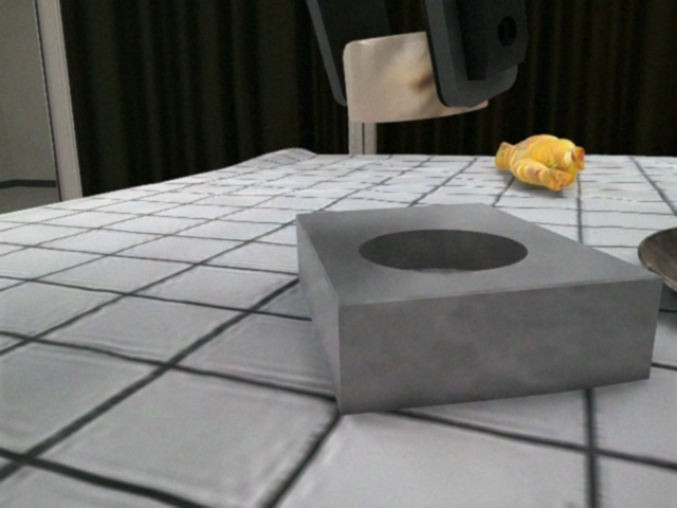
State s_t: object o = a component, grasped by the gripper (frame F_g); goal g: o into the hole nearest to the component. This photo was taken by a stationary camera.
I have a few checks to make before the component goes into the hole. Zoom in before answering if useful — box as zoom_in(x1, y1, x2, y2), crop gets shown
zoom_in(240, 0, 650, 410)
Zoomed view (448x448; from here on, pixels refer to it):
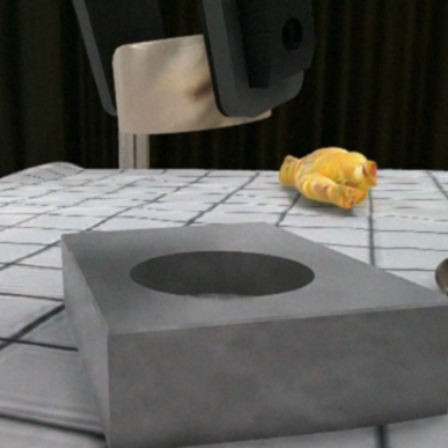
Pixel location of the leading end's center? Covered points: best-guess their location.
x=193, y=121
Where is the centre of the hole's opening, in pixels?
x=219, y=271
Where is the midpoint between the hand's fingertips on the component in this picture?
x=191, y=82
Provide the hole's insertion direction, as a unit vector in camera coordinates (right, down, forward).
[0.03, 0.96, 0.27]
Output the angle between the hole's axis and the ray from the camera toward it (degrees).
75
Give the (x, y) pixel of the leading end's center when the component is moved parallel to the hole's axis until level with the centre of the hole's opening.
x=192, y=250
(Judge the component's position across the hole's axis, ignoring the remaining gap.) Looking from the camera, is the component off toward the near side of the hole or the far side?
Far side
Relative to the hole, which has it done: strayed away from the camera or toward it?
away
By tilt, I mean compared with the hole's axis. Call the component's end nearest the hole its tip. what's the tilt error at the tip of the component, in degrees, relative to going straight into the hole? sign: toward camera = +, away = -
-6°
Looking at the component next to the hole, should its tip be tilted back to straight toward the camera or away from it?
Its tip should be tilted back toward the camera.
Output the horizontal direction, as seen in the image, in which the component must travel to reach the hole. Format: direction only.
right
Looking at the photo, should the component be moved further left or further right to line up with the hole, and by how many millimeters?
Further right, 6.9 mm
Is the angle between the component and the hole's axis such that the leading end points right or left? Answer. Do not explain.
right
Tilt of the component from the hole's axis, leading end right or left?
right
